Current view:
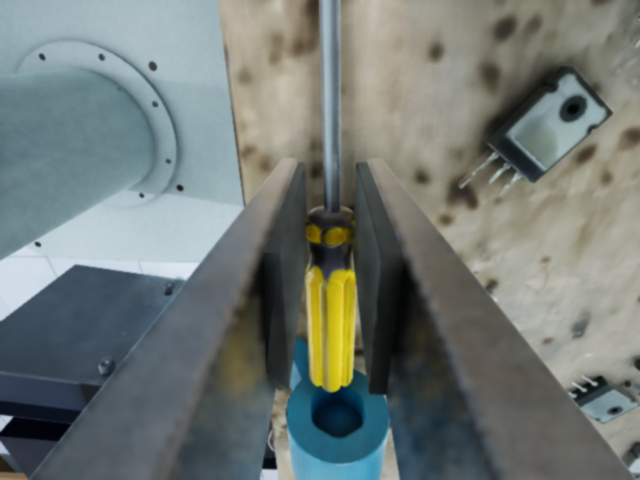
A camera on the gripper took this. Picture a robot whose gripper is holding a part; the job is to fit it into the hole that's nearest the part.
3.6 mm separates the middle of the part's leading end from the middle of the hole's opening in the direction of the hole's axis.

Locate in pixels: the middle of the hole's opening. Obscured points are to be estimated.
[337, 408]
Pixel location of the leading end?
[331, 375]
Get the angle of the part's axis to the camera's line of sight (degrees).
40 deg
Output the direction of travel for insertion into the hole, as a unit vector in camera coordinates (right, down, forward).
[0.02, 0.87, 0.50]
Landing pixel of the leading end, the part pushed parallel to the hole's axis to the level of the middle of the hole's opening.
[331, 381]
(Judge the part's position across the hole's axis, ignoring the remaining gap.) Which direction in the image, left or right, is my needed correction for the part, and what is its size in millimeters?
Right, 2.5 mm
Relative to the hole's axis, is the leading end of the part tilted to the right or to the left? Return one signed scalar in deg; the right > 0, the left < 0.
0
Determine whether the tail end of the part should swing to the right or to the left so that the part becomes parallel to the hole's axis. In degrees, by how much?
0 deg
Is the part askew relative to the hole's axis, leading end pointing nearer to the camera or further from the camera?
nearer
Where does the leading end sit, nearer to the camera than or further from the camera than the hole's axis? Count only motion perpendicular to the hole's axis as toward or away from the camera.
further
